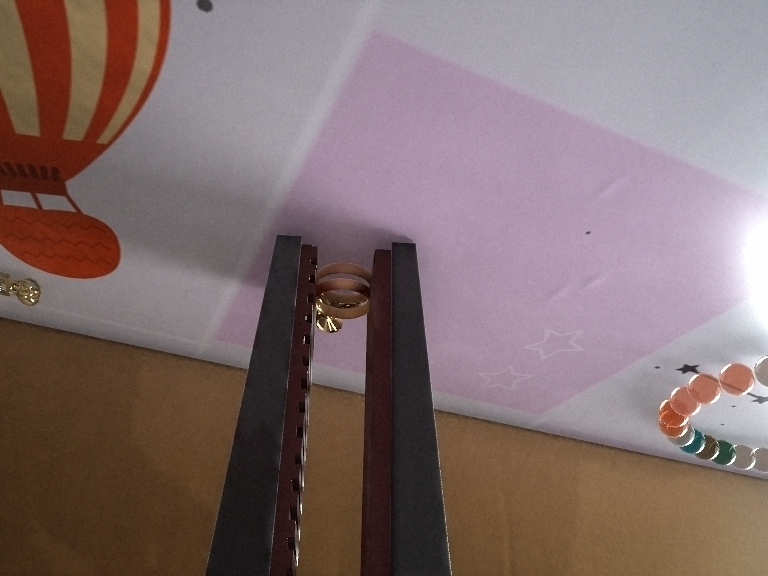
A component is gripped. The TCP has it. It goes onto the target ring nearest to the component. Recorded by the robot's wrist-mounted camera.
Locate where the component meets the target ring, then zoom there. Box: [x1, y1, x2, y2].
[280, 220, 400, 340]
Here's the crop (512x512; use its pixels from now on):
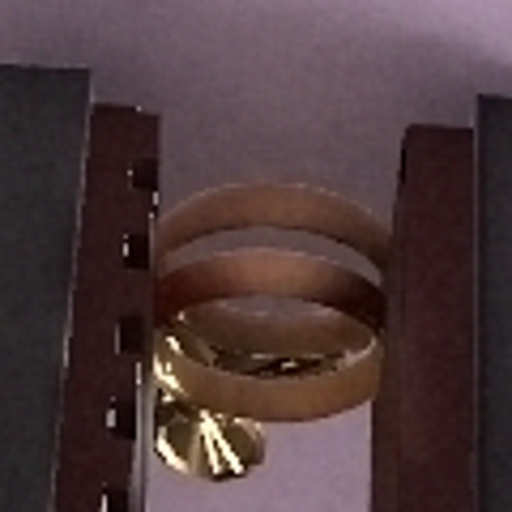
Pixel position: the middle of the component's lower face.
(262, 319)
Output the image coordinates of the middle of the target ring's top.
(280, 296)
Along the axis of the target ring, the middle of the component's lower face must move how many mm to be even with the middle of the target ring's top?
1.2 mm
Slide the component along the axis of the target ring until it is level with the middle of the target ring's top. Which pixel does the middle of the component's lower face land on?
(264, 297)
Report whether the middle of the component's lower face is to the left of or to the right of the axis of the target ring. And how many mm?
0.8 mm left
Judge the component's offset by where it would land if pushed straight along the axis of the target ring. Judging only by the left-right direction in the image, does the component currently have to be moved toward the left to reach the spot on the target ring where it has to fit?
No
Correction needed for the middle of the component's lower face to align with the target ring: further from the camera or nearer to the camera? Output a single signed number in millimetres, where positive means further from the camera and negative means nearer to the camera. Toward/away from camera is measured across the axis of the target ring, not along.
-0.3
